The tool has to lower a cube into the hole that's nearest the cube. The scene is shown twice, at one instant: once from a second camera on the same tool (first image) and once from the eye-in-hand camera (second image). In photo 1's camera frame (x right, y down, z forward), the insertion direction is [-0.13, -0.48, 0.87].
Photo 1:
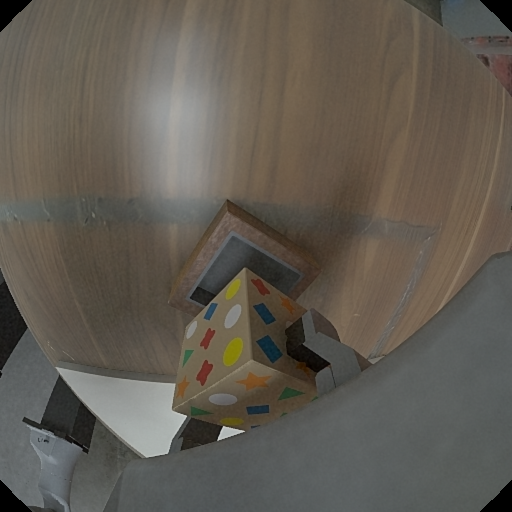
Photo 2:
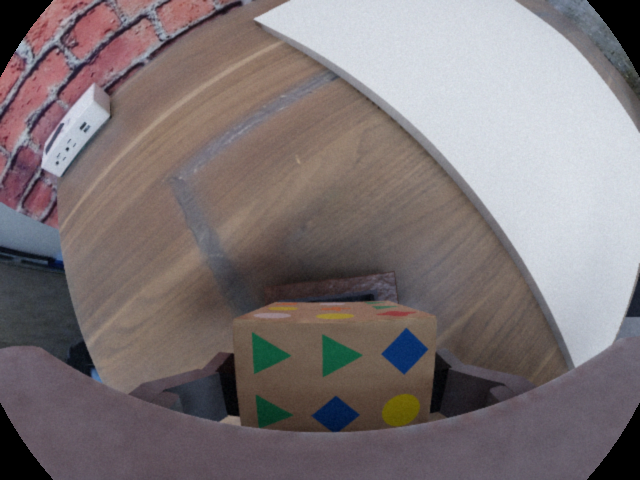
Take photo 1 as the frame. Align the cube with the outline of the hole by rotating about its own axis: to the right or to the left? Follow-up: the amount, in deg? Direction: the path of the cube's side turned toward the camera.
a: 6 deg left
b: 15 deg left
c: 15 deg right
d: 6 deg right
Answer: a
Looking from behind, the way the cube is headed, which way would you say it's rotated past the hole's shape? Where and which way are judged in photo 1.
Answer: Clockwise.
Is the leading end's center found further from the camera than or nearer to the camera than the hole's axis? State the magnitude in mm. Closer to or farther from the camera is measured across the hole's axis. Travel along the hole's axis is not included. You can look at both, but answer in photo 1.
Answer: further, 1.1 mm
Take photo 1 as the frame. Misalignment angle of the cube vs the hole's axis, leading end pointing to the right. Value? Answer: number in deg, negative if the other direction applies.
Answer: 3
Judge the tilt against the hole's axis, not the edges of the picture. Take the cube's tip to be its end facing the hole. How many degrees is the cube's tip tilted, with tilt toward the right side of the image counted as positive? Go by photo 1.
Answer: 3°
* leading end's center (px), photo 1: (250, 322)
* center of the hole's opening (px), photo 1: (244, 287)
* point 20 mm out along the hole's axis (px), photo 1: (247, 307)
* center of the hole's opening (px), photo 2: (332, 344)
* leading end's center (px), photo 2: (332, 357)
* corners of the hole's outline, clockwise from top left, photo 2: (281, 303), (373, 293), (382, 380), (292, 389)
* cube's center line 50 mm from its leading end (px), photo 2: (335, 408)
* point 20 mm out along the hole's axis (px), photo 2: (331, 353)
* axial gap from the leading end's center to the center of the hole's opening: 32.4 mm
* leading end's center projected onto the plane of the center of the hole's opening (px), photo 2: (333, 343)
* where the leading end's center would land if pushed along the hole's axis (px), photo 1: (245, 288)
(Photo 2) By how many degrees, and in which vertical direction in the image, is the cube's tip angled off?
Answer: 2° up
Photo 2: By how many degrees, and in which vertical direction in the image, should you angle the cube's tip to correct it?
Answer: 2° down
